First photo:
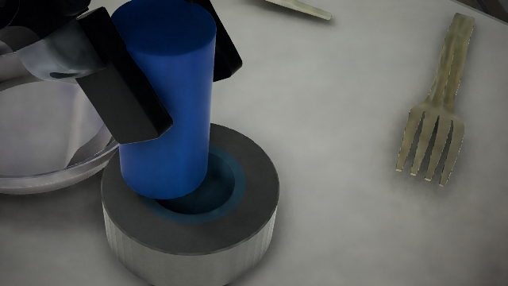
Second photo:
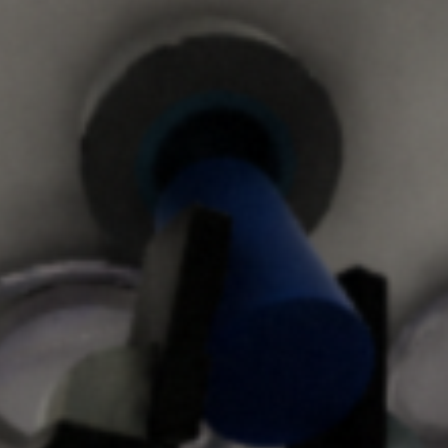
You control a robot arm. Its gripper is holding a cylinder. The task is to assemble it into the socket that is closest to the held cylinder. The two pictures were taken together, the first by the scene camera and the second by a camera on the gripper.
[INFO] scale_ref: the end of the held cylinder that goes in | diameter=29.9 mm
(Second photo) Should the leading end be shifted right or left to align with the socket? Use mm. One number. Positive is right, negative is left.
4.0
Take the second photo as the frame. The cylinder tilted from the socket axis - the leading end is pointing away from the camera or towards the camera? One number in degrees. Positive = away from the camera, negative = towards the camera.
0.9
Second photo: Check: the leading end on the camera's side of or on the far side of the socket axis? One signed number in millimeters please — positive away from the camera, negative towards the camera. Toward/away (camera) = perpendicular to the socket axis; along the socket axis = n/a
9.0
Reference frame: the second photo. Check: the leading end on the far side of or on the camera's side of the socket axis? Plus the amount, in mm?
Far side, 9.0 mm
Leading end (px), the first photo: [164, 166]
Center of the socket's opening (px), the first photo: [191, 180]
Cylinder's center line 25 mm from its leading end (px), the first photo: [164, 114]
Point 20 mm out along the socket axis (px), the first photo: [192, 140]
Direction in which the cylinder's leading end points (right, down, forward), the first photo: [-0.11, 0.70, 0.71]
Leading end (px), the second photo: [218, 216]
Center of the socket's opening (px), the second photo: [218, 170]
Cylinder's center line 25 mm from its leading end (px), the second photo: [240, 268]
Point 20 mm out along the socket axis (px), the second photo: [234, 206]
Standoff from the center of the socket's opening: 4.4 mm
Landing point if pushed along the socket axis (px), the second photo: [215, 208]
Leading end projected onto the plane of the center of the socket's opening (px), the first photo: [164, 175]
